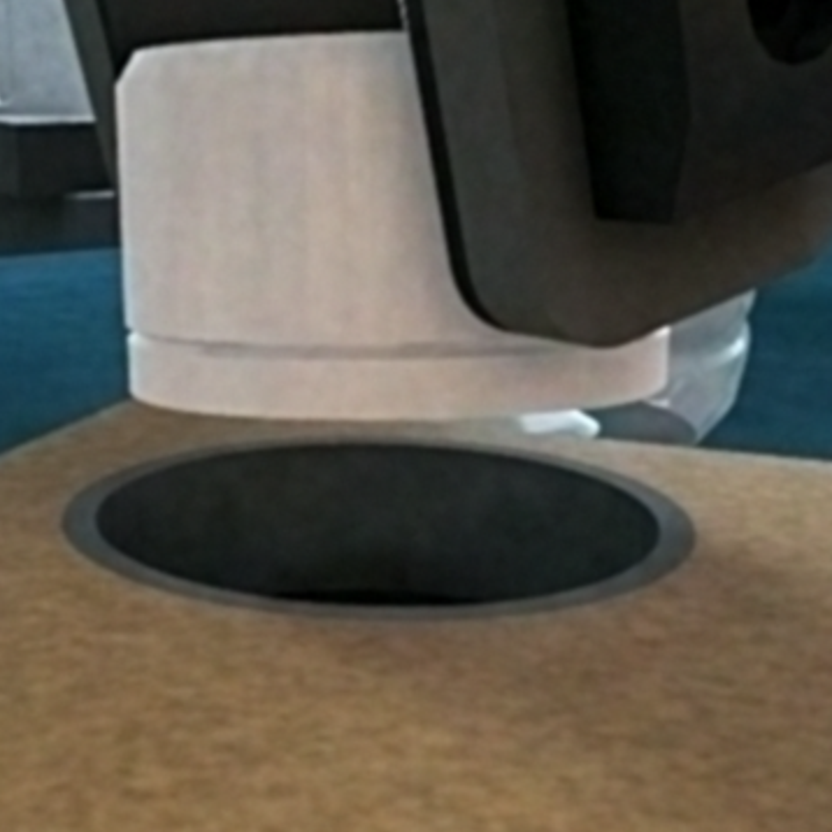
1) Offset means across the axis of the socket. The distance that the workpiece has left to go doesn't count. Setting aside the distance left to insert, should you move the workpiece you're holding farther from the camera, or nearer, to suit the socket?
Farther
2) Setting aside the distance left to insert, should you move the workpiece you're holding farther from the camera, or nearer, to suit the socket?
Farther
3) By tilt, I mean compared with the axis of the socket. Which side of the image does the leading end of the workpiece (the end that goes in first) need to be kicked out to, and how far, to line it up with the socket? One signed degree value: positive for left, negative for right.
2°
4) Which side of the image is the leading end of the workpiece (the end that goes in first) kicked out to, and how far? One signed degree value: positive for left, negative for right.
-2°
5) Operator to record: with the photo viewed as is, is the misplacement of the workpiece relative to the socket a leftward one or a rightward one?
Rightward
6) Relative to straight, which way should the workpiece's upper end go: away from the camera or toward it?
Its upper end should go toward the camera.
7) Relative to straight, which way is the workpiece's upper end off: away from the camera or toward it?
Its upper end is off away from the camera.
